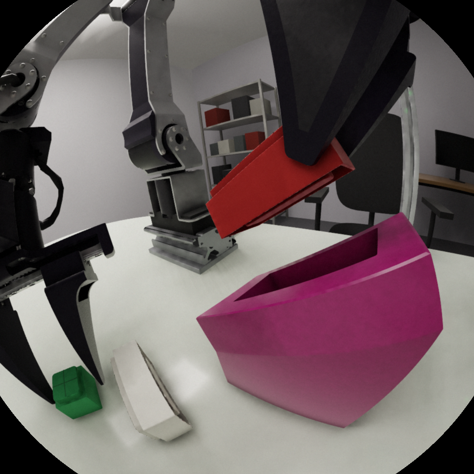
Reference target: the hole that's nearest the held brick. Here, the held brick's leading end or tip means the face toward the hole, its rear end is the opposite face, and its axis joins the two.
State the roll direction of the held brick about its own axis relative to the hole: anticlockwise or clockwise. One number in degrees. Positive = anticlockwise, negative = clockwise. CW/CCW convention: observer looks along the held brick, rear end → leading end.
-1.1
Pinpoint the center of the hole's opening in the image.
(305, 268)
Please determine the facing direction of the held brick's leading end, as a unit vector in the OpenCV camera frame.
[0.43, 0.90, -0.08]
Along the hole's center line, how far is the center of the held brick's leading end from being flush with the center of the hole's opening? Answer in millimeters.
27.8 mm
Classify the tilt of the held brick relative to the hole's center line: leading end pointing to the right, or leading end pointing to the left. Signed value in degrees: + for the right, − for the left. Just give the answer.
-1.9
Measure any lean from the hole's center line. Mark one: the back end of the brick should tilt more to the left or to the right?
left
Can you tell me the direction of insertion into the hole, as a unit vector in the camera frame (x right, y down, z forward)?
[0.47, 0.88, -0.08]
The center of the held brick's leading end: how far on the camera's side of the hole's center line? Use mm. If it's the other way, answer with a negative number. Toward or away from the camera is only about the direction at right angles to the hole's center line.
-3.7
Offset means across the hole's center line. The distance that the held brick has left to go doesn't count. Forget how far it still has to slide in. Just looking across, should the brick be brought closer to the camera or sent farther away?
closer
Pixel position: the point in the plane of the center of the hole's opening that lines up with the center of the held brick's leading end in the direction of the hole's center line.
(317, 260)
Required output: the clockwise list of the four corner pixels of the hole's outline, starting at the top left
(232, 301), (269, 273), (377, 227), (377, 254)
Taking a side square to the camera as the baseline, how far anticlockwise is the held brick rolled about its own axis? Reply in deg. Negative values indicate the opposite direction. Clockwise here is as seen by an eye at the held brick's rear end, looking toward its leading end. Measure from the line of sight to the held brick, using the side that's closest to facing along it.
-26.8
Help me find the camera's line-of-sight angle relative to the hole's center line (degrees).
77.4°
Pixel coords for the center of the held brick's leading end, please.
(288, 204)
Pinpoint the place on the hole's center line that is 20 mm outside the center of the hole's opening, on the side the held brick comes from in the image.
(283, 226)
